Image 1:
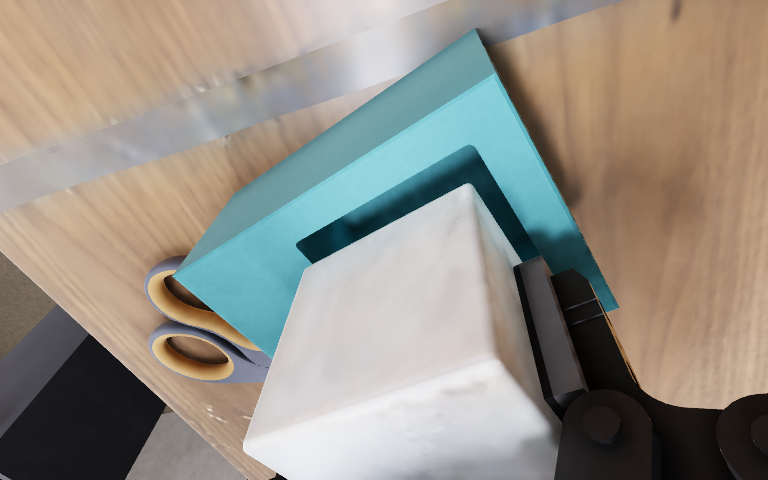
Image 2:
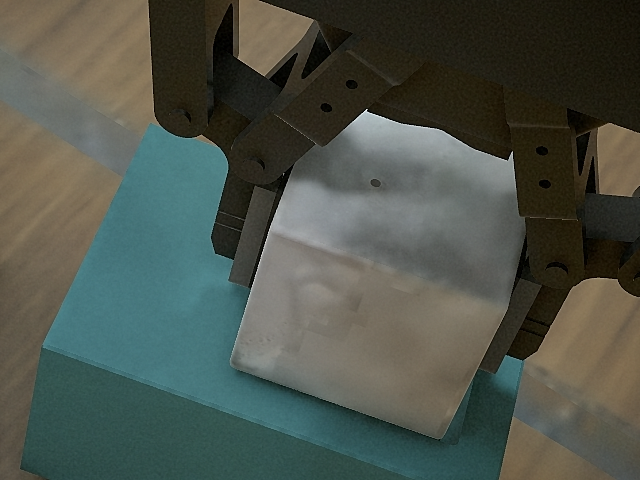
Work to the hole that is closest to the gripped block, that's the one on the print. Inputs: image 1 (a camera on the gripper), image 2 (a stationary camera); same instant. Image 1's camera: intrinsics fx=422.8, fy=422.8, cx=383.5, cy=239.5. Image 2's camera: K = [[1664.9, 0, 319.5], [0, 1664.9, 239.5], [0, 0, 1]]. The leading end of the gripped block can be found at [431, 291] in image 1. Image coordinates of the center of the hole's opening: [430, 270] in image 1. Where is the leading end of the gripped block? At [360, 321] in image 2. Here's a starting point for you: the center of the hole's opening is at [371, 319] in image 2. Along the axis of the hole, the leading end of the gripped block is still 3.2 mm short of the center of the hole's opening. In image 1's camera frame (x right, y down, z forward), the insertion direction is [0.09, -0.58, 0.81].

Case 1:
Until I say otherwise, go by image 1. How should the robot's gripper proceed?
Shift the gripped block 5.1 mm closer to the camera. Then slide it straight in.
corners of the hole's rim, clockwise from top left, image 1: [293, 244], [472, 141], [565, 296], [403, 357]
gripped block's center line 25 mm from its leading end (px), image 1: [432, 362]
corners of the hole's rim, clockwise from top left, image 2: [292, 203], [498, 276], [457, 447], [230, 366]
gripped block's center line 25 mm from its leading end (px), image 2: [385, 259]
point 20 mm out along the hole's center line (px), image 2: [391, 270]
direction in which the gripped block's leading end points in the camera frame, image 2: [-0.21, 0.62, 0.75]
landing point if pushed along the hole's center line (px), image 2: [357, 329]
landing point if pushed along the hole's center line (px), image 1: [431, 283]
